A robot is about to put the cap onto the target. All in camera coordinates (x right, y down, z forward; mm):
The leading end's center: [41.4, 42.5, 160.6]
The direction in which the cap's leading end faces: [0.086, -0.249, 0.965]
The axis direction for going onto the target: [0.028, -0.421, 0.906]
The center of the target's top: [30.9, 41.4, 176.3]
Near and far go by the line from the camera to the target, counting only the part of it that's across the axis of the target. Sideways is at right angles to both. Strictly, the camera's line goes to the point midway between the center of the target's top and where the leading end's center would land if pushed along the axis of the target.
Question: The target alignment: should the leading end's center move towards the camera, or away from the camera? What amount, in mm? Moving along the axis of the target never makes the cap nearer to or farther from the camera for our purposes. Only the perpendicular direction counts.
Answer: 2.3 mm away

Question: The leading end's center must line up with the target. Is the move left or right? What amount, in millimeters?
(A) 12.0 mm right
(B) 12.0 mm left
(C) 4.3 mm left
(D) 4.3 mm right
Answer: B

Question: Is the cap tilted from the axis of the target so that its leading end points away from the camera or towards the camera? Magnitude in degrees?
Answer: 11 deg away
